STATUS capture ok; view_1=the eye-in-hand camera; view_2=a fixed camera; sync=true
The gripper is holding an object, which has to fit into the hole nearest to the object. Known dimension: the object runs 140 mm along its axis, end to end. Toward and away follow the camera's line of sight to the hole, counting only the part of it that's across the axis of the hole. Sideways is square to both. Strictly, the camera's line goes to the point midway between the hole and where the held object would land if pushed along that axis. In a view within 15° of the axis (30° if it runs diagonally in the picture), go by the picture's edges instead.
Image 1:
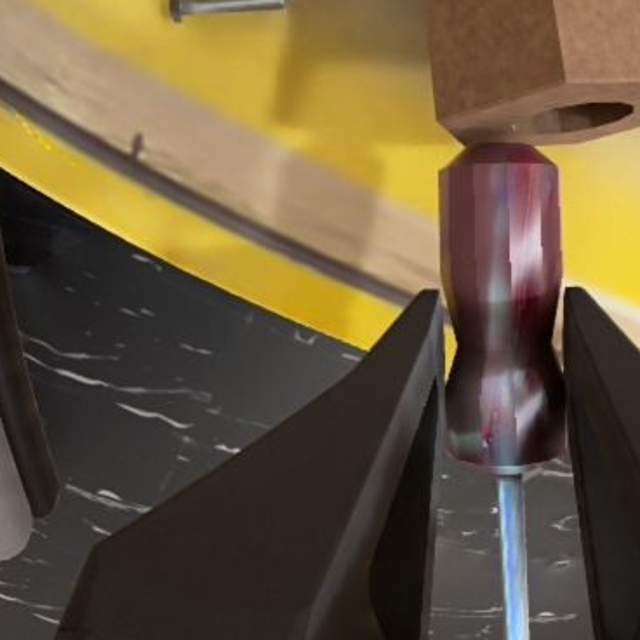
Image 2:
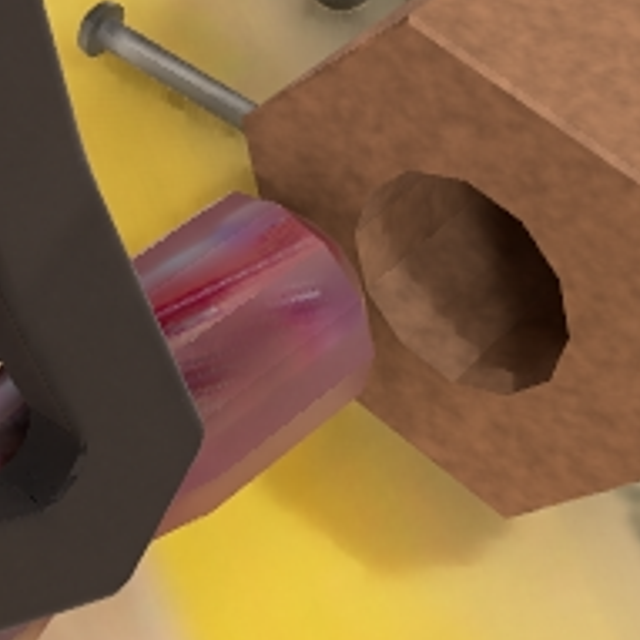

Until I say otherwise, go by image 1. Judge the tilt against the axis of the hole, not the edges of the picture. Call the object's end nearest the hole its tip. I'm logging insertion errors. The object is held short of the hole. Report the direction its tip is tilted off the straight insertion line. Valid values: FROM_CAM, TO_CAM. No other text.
TO_CAM
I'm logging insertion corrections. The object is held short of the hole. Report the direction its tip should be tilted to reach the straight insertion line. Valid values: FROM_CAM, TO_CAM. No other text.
FROM_CAM
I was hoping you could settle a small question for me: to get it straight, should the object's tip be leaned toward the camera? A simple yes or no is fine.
No
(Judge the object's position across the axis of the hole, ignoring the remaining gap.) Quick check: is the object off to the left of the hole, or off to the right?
It's off to the left.
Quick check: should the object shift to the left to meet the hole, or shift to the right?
It should shift to the right.
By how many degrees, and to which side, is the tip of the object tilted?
6° to the right
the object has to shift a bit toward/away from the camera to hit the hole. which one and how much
toward, 1.2 mm
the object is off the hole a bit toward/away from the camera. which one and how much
away, 1.2 mm
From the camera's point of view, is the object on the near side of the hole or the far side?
The far side.
